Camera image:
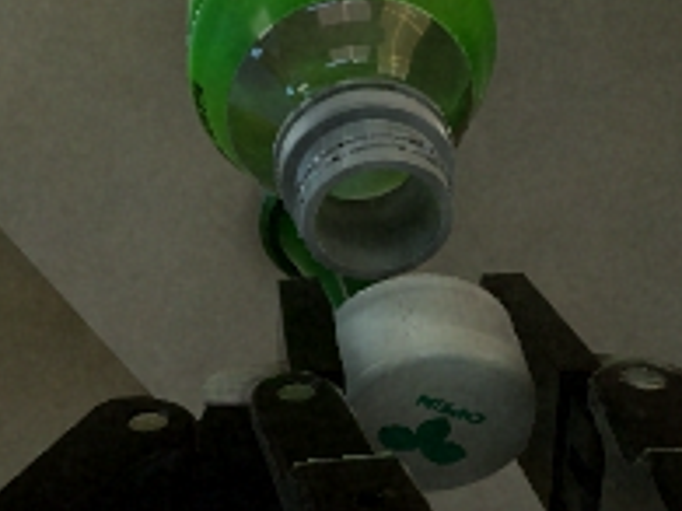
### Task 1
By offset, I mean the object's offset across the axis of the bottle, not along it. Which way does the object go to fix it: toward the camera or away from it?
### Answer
Toward the camera, 8.5 mm.

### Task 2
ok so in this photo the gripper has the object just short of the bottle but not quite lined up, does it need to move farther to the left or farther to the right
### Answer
farther to the left

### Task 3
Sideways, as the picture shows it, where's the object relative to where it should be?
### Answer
Too far right

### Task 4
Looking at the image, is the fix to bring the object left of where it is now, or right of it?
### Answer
The fix is to bring it left.
